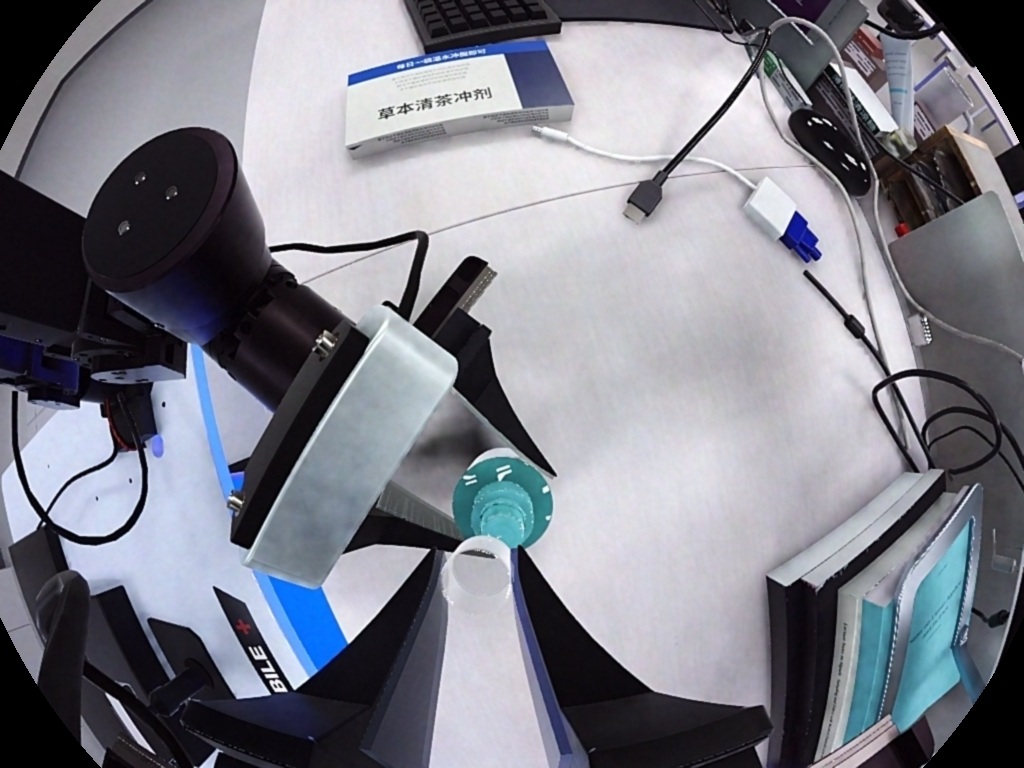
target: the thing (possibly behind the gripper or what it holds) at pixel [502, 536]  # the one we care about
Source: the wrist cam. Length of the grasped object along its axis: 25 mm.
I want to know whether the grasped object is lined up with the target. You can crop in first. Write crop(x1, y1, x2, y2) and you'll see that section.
crop(410, 480, 550, 620)
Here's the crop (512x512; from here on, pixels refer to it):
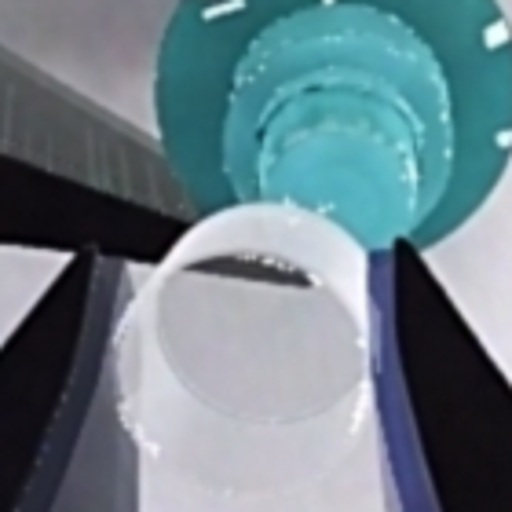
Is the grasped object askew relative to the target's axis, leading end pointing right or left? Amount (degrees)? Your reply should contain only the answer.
Right, 2°
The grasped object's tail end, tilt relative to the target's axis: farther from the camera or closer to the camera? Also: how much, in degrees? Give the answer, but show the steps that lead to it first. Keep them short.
If it were straight, the grasped object would be seen about 22° from end-on
It's seen about 12° from end-on
Its tail end leans 22 - 12 = 10° closer to the camera, so its leading end points farther from the camera
Answer: Closer, 10°
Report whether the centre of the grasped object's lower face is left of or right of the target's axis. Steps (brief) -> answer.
Leading end at (268, 314), target at (337, 206)
Gap along the axis ≈ 7.4 mm
Pushed straight on, it lands at (273, 286)
Its miss has a component of 55.2 px left
Scale that way ≈ 10.8 px/mm
Offset = 55.2 / 10.8 = 5.1 mm
Answer: Left
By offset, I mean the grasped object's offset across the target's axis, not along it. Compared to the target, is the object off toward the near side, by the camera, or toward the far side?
Toward the far side, 8.7 mm.
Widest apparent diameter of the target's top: 158 px
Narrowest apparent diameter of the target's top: 146 px
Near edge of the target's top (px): (345, 131)
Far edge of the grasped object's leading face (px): (256, 422)
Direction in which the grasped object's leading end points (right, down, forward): [0.01, 0.28, 0.96]
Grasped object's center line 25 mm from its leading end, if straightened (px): (249, 436)
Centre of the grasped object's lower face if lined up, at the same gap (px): (336, 231)
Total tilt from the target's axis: 11°
